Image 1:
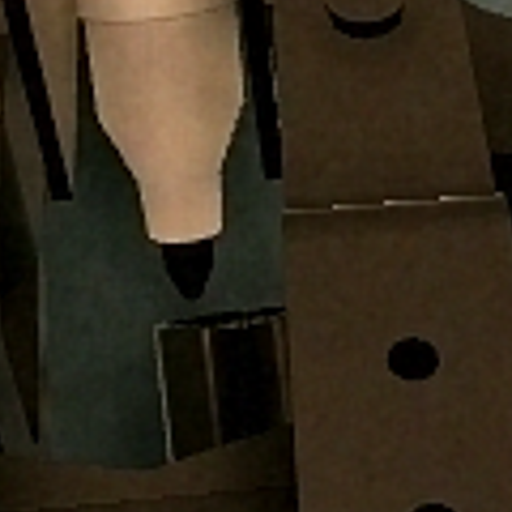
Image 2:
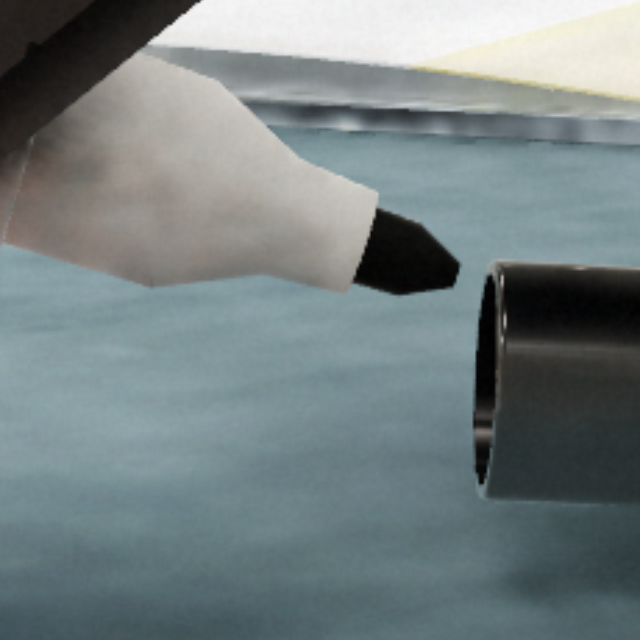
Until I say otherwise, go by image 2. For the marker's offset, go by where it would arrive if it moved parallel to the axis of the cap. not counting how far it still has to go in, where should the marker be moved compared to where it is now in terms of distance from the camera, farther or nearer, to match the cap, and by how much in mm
farther, 5 mm
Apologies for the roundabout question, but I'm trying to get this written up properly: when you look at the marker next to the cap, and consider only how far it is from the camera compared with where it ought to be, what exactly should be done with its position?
Move it farther from the camera
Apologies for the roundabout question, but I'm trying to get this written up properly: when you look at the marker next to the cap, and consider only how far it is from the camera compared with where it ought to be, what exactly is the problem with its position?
It's too close to the camera
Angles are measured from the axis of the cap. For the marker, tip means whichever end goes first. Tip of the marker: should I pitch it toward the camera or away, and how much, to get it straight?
Toward, 2°
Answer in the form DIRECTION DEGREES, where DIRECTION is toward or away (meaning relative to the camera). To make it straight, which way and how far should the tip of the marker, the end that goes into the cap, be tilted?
toward 2
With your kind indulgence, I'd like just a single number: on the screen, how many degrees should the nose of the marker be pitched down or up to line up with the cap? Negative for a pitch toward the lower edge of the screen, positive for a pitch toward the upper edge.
+16°
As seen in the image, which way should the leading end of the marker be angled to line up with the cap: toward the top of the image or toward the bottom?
top
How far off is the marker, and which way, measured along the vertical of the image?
6 mm toward the top
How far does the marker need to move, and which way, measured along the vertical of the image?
6 mm toward the bottom
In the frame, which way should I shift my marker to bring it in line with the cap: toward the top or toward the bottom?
bottom
